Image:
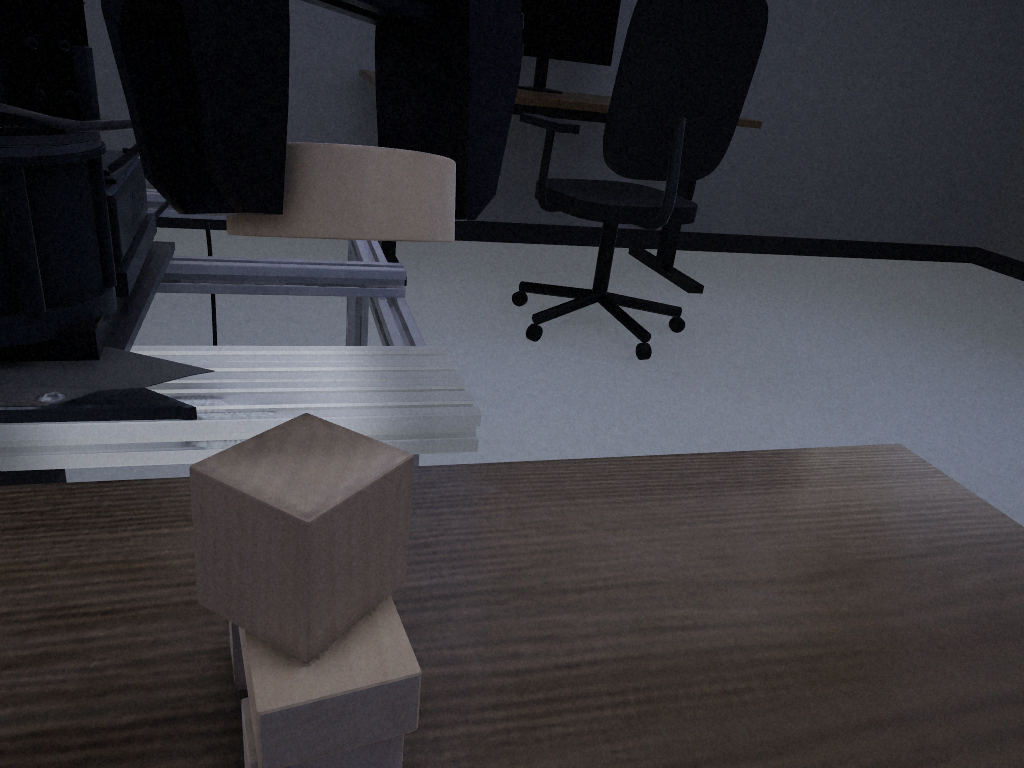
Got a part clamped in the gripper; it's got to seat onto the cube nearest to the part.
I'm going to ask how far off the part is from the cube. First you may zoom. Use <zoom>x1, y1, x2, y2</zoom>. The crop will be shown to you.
<zoom>0, 20, 630, 650</zoom>
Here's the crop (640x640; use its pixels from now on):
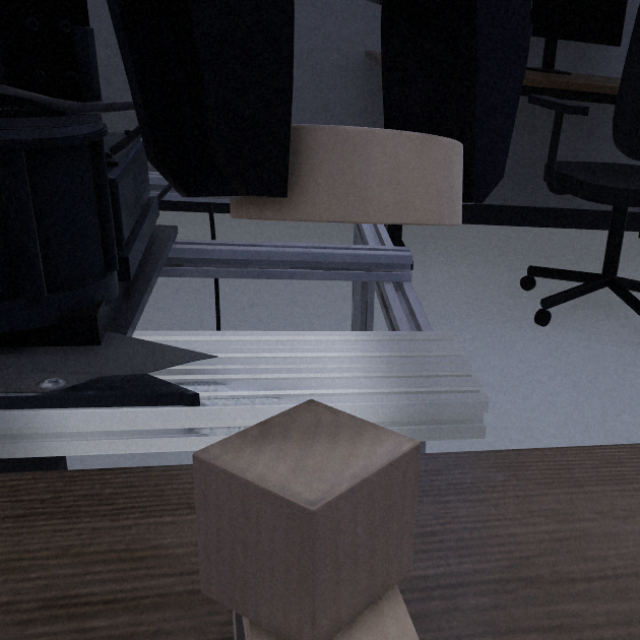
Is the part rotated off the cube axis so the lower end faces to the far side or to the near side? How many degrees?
Near side, 13°
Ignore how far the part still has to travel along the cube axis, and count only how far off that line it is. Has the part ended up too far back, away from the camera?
Yes
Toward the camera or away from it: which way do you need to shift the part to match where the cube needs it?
Toward
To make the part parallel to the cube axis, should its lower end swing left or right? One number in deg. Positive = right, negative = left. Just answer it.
-1
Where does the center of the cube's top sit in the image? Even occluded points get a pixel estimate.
[311, 445]
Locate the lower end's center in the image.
[350, 222]
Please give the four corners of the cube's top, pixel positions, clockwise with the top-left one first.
[190, 450], [311, 395], [423, 441], [311, 510]
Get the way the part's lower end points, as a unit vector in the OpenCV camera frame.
[-0.03, 0.98, 0.19]
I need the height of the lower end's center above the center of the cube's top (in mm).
37.6 mm
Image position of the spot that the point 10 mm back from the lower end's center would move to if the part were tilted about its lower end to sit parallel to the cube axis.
[351, 167]
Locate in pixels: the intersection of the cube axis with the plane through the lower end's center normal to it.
[312, 247]
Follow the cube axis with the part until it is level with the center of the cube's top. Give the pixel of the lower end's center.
[346, 400]
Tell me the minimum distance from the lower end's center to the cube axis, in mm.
19.3 mm
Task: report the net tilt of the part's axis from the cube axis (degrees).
14°
